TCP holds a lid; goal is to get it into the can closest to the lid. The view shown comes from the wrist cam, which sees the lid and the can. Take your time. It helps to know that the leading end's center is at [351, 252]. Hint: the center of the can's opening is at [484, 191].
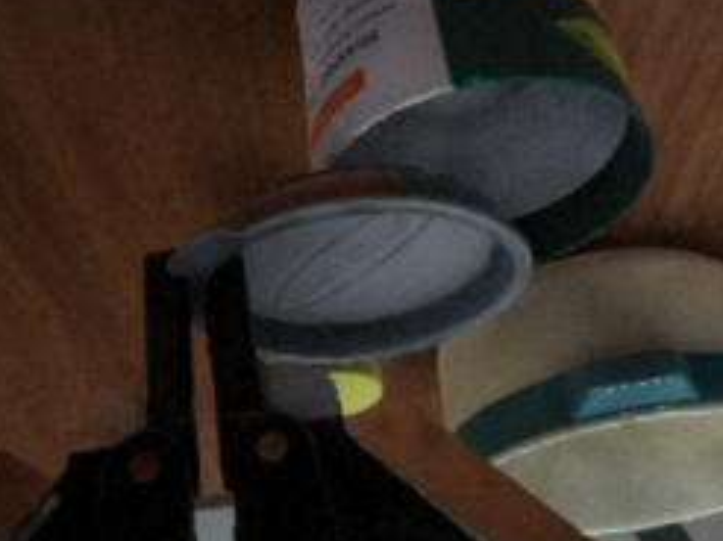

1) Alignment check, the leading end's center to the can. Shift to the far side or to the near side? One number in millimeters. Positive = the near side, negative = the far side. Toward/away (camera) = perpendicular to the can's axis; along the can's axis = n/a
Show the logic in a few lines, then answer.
Leading end at [351, 252], can at [484, 191]
Gap along the axis ≈ 4.7 mm
Pushed straight in, it lands at [348, 231]
Its miss has a component of 17.2 px to the far side
Scale that way ≈ 2.83 px/mm
Offset = 17.2 / 2.83 = 6.1 mm
=> 6.1
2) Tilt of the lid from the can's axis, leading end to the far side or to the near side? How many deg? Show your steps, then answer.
If it were straight, the lid would be seen about 59° from end-on
It's seen about 60° from end-on
Its tail end leans 60 - 59 = 1° to the far side, so its leading end points to the near side
=> near side, 1°
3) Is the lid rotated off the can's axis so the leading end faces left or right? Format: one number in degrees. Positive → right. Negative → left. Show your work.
Leading end at [351, 252]
10 mm back along its center line: [357, 298]
If it were straight, that would be at [356, 297]
The difference has a component of 0.3 px right
At about 5.29 px/mm, that's 0.3 / 5.29 = 0.1 mm
Its tail end leans asin(0.1 / 10) = 1° that way, so its leading end points left
=> -1
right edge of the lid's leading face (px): [505, 225]
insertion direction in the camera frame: [-0.07, -0.75, 0.66]
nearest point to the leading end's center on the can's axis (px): [489, 211]
